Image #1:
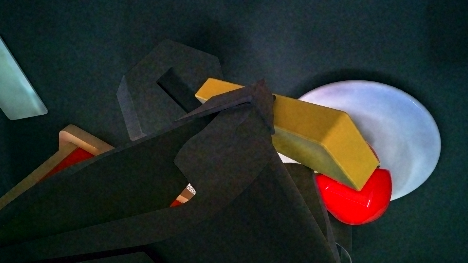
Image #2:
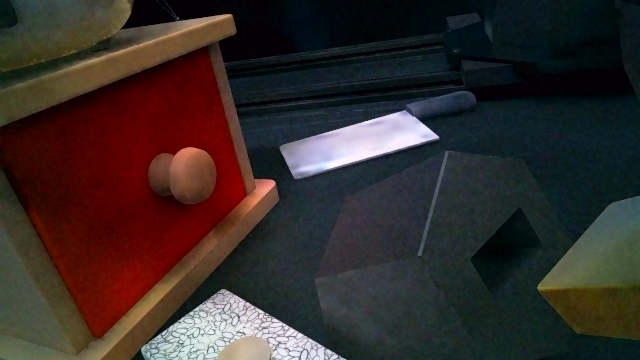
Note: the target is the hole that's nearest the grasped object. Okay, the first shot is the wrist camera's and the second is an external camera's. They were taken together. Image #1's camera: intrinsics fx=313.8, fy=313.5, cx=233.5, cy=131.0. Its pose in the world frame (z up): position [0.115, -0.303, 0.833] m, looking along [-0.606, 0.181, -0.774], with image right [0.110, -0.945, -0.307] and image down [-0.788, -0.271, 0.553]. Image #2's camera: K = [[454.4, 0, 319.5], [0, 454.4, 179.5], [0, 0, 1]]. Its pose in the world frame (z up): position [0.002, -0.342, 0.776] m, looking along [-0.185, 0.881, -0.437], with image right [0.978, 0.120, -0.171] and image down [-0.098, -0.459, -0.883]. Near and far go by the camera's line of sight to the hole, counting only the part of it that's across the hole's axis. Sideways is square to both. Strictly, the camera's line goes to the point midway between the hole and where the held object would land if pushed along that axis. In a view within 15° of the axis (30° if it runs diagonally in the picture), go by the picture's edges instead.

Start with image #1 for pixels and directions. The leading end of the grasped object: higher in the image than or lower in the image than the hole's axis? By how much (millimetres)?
lower, 13.8 mm

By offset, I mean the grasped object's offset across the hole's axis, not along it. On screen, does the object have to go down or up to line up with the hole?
Up

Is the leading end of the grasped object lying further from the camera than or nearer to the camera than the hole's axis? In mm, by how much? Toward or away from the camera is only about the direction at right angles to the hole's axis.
further, 3.0 mm

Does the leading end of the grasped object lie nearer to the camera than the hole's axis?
no

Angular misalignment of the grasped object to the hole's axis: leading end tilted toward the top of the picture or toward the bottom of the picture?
up

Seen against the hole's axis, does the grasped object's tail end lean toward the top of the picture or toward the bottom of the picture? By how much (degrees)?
down, 21°

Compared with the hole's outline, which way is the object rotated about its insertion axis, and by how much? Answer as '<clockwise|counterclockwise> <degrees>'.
counterclockwise 7

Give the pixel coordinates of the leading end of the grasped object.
[218, 103]

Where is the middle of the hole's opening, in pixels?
[182, 92]

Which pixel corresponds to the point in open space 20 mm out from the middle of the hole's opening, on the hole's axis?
[193, 84]

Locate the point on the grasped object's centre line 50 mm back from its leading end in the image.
[289, 130]

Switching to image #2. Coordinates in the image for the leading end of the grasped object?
[592, 265]

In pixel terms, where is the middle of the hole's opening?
[508, 251]

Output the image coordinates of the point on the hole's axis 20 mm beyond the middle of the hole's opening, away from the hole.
[584, 237]

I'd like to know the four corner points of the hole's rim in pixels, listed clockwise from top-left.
[519, 206], [543, 245], [496, 303], [469, 259]

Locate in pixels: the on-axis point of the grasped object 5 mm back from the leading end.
[612, 263]

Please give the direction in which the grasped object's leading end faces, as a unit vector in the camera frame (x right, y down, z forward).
[-0.15, 0.25, 0.96]

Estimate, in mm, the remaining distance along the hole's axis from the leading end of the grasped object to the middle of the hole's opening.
27.3 mm

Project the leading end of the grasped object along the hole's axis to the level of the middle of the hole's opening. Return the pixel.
[480, 280]

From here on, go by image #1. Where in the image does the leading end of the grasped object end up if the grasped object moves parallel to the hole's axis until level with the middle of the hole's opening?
[200, 112]

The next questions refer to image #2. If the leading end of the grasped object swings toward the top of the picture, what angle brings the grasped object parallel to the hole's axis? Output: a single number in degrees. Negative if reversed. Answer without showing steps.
-1

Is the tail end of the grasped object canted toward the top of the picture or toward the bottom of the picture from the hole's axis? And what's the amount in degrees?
down, 1°
